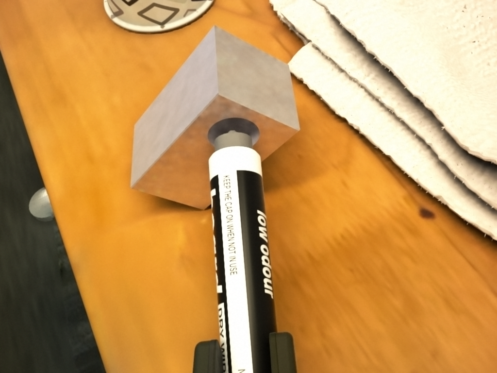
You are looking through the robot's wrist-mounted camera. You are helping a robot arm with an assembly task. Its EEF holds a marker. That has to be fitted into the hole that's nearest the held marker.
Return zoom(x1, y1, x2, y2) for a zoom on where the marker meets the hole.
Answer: zoom(140, 40, 390, 290)
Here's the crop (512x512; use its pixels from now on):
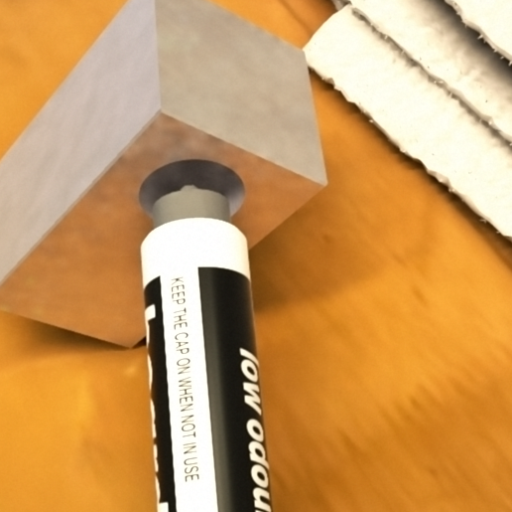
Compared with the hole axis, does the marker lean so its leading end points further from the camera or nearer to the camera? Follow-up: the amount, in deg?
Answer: 11° nearer
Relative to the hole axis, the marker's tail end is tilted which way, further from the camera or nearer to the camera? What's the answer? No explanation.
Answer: further
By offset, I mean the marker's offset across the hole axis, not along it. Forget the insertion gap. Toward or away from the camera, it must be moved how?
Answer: Away from the camera
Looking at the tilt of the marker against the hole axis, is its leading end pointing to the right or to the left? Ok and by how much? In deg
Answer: 0°
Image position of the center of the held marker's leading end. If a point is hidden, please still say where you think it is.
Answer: (189, 186)
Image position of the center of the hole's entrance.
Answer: (192, 195)
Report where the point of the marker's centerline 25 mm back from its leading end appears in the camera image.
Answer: (200, 319)
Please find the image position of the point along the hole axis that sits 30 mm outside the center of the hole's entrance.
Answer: (203, 341)
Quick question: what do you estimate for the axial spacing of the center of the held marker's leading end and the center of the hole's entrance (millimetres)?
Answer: 0
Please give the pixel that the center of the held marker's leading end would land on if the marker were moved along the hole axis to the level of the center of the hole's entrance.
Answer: (189, 184)
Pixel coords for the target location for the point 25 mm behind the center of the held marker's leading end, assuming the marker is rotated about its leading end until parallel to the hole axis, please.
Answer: (198, 306)
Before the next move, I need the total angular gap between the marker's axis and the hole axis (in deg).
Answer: 11
